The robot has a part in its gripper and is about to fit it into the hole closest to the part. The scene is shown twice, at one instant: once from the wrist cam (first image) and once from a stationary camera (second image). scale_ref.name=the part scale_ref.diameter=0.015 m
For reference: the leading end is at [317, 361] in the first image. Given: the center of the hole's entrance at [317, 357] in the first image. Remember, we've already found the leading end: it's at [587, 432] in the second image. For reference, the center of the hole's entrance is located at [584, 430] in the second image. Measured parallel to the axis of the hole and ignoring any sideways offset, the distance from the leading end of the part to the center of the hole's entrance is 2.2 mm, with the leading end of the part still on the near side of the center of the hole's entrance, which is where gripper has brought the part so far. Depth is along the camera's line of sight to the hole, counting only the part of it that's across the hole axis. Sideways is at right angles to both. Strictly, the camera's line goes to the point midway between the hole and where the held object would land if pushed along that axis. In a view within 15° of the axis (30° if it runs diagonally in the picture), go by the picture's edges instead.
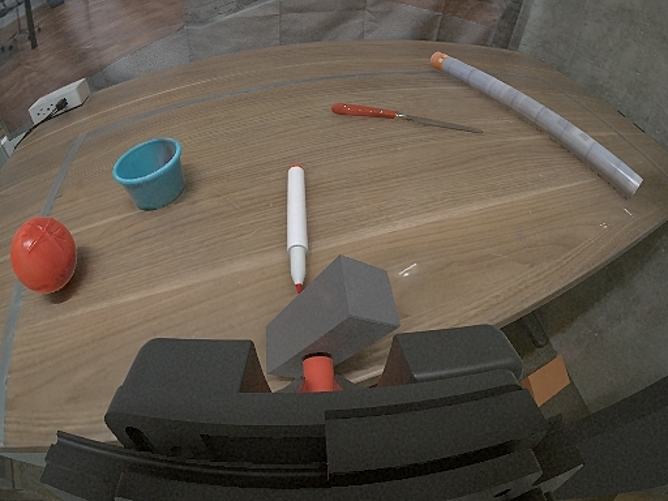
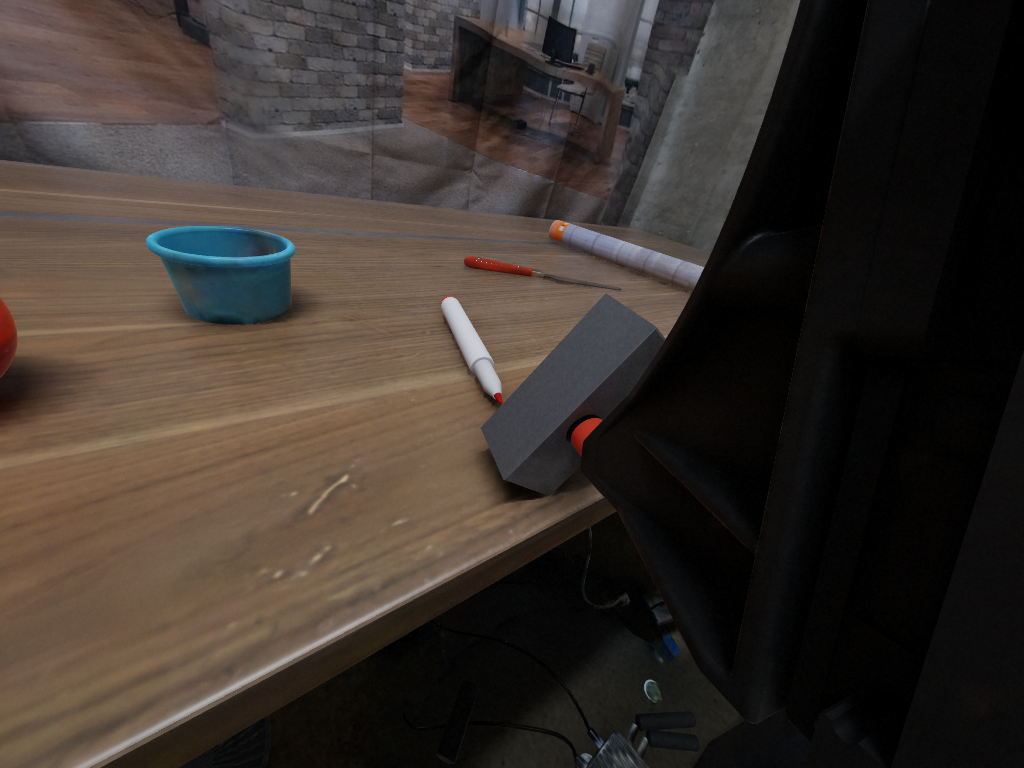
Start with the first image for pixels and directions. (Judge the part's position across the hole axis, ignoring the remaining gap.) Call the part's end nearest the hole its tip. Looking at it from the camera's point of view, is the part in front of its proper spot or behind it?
front
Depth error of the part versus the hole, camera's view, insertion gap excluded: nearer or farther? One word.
nearer
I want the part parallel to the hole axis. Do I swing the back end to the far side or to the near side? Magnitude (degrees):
0°
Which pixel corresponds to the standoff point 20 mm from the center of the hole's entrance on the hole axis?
[320, 394]
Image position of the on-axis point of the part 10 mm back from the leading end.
[319, 379]
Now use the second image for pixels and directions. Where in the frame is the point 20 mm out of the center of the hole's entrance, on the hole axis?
[612, 467]
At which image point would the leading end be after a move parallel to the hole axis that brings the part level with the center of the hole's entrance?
[584, 428]
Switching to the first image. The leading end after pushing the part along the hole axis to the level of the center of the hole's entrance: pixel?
[317, 357]
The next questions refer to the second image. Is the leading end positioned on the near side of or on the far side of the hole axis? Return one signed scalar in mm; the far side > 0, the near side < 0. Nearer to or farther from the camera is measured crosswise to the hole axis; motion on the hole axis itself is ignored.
-0.6
